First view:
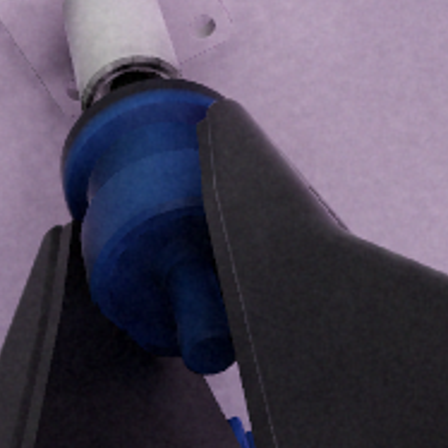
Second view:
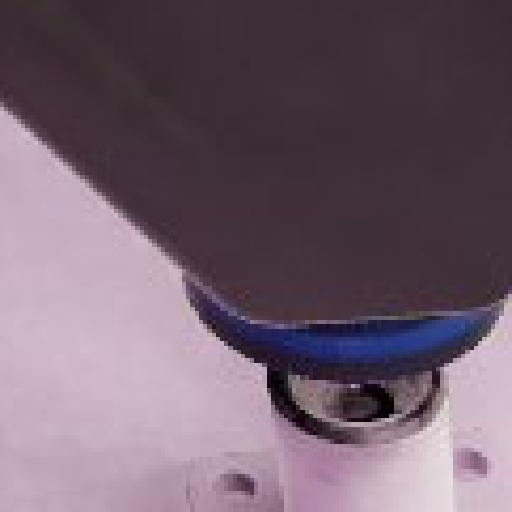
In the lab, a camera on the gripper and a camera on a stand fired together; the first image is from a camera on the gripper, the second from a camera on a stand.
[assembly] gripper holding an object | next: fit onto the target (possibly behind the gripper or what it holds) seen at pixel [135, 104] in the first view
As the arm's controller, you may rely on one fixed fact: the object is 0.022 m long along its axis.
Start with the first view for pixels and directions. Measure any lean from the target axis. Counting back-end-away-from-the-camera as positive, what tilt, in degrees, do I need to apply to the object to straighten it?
3 degrees

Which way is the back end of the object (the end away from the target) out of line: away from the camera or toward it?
Toward it

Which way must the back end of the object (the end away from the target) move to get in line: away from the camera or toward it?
Away from the camera
